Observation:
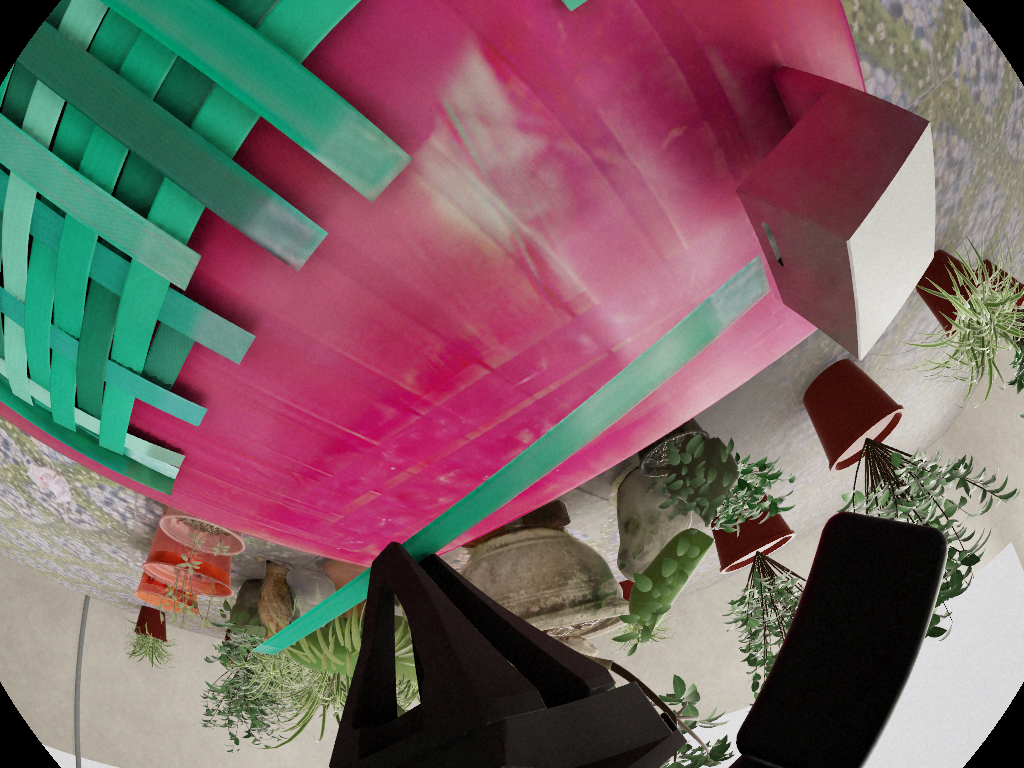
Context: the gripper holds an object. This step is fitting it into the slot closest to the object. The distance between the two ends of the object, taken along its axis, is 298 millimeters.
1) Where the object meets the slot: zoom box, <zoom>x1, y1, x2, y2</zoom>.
<zoom>620, 160, 850, 390</zoom>
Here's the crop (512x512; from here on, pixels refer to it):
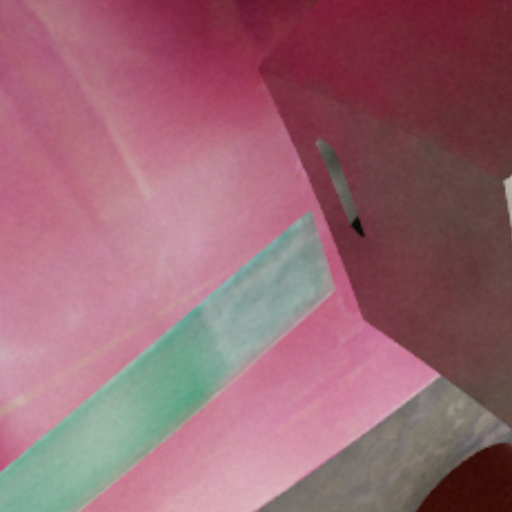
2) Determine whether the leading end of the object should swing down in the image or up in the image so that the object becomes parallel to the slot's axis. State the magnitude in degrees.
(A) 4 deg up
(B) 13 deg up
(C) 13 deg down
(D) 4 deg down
A
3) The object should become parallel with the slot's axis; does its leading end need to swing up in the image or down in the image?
Up
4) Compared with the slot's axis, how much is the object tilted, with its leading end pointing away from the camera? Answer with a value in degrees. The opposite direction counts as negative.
2
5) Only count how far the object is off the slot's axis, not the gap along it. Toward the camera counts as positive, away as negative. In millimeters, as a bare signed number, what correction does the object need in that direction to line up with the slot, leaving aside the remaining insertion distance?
4.6
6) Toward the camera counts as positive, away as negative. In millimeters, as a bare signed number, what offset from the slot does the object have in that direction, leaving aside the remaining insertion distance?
-4.6
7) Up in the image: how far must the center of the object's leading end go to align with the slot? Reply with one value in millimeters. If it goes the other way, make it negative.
3.1
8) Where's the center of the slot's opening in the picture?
(343, 191)
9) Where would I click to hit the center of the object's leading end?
(323, 252)
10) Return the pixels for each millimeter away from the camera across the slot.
3.1
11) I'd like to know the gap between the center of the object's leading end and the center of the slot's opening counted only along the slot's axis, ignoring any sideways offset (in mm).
6.2
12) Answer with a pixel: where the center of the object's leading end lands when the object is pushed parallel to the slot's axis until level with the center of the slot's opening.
(352, 219)
